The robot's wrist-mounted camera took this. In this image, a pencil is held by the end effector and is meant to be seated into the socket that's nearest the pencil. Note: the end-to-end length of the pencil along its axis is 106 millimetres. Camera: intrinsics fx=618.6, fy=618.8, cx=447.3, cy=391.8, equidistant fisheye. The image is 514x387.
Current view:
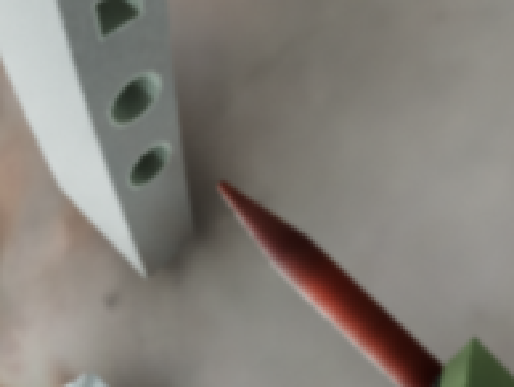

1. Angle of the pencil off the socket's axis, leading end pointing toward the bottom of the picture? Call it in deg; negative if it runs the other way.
-1
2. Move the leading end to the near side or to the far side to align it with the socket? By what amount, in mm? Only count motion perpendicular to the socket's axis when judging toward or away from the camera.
far side, 5.2 mm
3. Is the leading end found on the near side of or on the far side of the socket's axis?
near side
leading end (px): [219, 182]
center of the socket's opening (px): [135, 99]
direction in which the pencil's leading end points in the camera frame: [-0.72, -0.69, -0.10]
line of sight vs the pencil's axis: 67°
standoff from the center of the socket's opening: 27.3 mm
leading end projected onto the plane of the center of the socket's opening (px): [121, 91]
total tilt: 1°
